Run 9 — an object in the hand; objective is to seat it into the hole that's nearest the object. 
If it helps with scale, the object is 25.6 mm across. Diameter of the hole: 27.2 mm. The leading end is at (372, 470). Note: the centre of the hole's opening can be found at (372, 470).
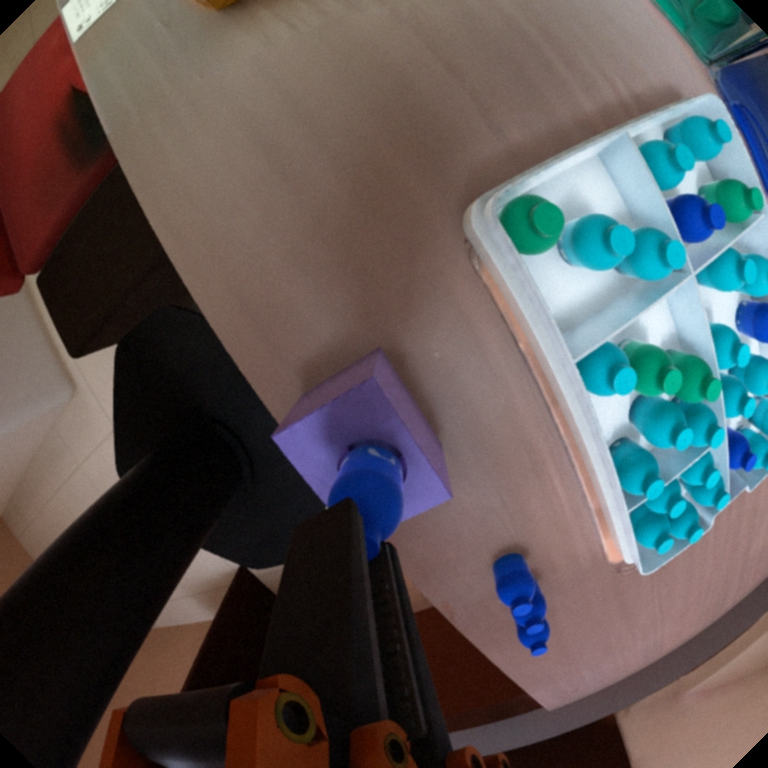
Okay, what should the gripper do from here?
Swing the object's tail end 3° towards the camera, pivoting on its leading end. Then guide it straight in.
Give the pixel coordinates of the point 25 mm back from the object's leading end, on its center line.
(364, 513)
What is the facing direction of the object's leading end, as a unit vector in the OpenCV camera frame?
[0.07, -0.35, 0.93]
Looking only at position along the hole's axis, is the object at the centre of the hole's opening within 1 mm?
yes
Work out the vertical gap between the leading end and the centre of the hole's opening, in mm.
0.9 mm
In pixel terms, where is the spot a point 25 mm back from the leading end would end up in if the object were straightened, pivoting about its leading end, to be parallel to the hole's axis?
(366, 511)
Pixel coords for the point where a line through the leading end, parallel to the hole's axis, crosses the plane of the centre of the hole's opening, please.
(372, 469)
